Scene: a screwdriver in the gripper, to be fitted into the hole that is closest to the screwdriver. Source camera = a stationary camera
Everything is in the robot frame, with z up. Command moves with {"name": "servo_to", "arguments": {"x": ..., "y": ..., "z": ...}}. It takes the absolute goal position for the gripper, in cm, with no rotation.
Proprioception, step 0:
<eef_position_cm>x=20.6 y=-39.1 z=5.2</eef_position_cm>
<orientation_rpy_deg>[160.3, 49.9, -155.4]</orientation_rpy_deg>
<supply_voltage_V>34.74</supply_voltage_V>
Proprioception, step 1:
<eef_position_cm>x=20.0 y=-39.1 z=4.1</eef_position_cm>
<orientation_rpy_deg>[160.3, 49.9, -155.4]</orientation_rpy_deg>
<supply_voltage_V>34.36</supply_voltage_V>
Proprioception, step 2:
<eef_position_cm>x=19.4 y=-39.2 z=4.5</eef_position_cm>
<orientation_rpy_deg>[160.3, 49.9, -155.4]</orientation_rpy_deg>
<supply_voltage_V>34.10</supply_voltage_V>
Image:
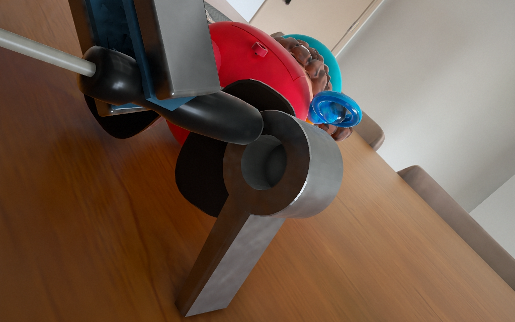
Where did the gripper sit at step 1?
x=20.0 y=-39.1 z=4.1

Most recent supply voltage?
34.10 V
